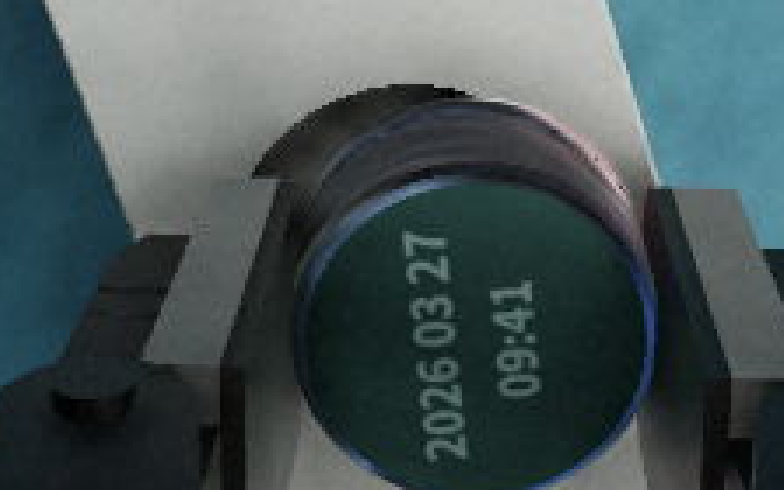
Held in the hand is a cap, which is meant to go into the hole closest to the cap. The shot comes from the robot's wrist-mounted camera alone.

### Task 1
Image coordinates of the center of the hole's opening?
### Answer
(411, 254)
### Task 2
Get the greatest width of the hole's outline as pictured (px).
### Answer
358 px
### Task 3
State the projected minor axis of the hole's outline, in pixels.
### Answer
330 px
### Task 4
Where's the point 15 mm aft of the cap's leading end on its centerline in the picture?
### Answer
(475, 339)
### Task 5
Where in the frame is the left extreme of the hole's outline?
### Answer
(232, 261)
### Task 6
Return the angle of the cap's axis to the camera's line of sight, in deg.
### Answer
24 deg
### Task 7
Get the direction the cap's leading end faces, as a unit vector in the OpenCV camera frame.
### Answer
[0.00, -0.27, 0.96]
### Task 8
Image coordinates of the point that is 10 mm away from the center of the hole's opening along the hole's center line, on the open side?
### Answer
(411, 305)
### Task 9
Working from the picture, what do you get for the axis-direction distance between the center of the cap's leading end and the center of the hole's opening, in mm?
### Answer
1 mm
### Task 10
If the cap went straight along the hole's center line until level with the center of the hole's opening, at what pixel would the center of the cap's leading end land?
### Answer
(469, 252)
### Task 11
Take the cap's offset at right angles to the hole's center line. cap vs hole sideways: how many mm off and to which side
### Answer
5 mm, right
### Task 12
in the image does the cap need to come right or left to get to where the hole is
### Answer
left
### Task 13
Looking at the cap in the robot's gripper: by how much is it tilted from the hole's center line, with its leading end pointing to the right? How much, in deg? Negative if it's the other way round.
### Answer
0
